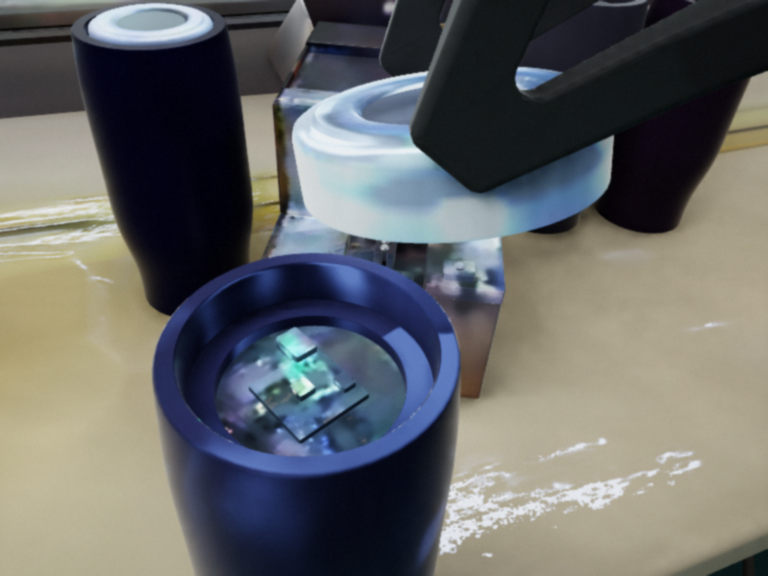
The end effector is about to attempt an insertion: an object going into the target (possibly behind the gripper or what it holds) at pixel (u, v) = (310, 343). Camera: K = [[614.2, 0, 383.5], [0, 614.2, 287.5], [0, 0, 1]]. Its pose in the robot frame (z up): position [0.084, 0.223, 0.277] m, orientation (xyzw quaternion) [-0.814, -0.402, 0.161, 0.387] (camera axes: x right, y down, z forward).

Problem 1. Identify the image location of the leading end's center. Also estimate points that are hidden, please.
[451, 176]
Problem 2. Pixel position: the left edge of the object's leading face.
[304, 191]
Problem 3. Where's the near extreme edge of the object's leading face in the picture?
[462, 241]
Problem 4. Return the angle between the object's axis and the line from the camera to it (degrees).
69.7 degrees
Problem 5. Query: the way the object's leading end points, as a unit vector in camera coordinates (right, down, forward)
[0.11, 0.86, 0.50]
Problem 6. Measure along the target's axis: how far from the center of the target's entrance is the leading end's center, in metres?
0.0433 m
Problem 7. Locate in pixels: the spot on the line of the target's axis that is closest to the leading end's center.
[303, 185]
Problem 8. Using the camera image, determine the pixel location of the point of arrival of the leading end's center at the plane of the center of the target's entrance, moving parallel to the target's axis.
[430, 330]
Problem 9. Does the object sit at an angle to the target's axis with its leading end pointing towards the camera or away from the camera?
towards
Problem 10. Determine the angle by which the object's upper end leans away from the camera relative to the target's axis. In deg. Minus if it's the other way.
+10.3
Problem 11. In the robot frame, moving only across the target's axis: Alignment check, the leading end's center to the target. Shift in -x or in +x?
-x
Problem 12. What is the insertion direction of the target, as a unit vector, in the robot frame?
[0.00, 0.00, -1.00]
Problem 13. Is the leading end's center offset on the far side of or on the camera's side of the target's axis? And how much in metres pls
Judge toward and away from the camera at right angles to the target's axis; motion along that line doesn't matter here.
far side, 0.0064 m
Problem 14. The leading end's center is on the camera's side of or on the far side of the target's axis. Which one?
far side
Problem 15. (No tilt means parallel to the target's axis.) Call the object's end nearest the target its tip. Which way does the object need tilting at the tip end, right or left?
Left
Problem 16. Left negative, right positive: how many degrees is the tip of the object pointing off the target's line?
9.4°
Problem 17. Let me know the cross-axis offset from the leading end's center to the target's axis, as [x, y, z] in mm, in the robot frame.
[-13.7, -26.3, 0.0]
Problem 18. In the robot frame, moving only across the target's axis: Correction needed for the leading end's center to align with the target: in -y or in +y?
-y
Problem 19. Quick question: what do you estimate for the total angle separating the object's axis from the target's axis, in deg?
13.9 degrees
